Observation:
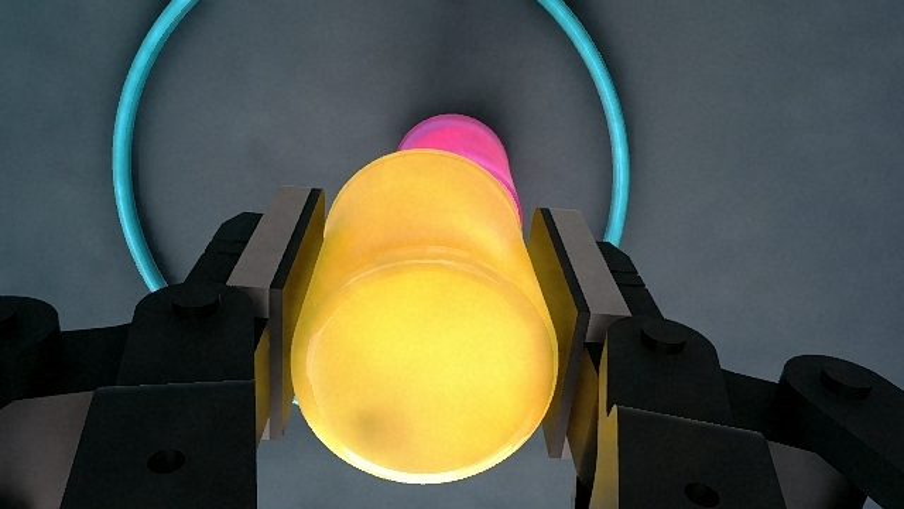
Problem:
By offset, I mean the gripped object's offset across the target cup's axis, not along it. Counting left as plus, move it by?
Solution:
-7.6 mm

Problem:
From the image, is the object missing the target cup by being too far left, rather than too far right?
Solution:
Yes

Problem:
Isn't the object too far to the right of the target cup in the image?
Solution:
No

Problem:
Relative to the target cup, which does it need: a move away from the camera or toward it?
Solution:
away
